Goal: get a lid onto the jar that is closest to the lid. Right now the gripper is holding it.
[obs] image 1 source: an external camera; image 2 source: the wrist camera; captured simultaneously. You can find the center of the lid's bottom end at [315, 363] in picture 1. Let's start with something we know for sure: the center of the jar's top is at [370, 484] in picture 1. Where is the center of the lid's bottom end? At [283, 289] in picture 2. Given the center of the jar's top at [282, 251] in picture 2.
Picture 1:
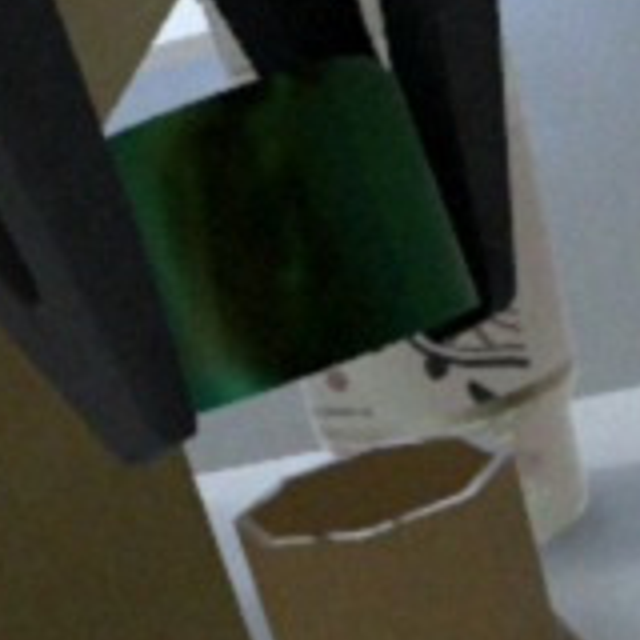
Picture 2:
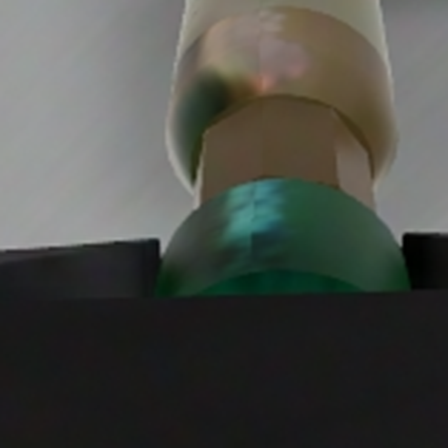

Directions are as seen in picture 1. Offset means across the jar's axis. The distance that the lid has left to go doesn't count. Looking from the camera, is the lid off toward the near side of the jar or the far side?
Far side

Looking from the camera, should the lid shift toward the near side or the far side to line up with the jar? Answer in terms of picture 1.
Near side

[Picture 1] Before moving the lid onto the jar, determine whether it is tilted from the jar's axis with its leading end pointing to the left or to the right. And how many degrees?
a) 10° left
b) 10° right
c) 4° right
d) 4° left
c

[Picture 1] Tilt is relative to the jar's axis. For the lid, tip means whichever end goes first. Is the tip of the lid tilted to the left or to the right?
The tip is tilted to the right.

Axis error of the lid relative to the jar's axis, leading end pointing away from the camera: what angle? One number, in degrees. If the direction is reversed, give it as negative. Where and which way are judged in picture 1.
-9

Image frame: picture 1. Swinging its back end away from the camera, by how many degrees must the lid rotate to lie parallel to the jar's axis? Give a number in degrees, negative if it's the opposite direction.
-9

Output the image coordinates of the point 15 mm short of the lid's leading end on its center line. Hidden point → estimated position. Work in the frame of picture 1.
[252, 201]

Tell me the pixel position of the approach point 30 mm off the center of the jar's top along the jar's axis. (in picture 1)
[271, 156]

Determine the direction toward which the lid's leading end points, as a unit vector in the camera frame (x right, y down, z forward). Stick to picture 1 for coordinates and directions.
[0.33, 0.90, 0.28]

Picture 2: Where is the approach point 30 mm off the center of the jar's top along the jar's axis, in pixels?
[286, 426]

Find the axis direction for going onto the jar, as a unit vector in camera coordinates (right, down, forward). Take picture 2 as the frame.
[-0.04, -0.45, 0.89]

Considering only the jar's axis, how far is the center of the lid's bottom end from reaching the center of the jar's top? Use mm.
11.5 mm

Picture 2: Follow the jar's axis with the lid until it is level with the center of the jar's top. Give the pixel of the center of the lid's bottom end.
[282, 230]

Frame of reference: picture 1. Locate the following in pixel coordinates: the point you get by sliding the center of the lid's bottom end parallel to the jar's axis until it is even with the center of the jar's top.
[351, 480]
